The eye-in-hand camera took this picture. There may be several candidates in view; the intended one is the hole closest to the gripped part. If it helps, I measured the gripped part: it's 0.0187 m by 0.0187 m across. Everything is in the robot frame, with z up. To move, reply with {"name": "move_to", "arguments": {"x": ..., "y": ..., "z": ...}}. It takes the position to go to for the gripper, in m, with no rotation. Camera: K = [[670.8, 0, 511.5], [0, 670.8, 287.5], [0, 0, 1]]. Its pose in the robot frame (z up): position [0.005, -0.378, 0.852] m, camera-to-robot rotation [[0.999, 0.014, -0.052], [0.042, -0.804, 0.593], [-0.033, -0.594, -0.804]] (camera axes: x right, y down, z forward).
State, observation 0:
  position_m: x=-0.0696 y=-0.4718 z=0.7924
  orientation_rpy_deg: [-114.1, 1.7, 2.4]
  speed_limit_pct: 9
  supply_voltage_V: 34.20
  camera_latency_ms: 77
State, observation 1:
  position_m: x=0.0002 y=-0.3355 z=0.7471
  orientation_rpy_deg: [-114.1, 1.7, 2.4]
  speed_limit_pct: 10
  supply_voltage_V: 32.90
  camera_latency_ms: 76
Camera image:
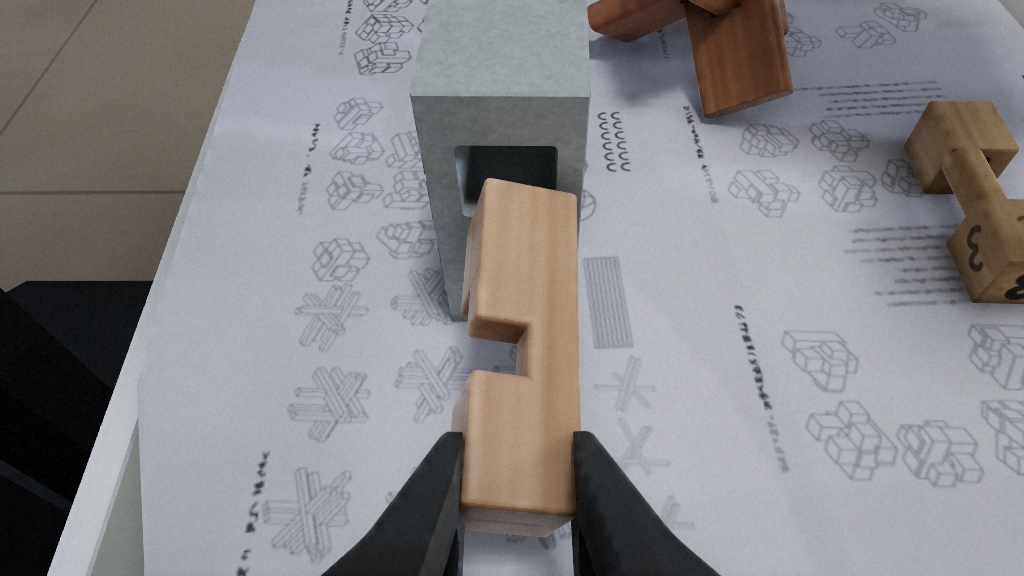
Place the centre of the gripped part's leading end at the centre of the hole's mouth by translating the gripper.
{"name": "move_to", "arguments": {"x": -0.0025, "y": -0.3315, "z": 0.7512}}

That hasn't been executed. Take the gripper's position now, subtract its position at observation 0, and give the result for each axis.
x=0.0698 y=0.1363 z=-0.0453

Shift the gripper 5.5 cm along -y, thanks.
{"name": "move_to", "arguments": {"x": 0.0002, "y": -0.3905, "z": 0.7471}}
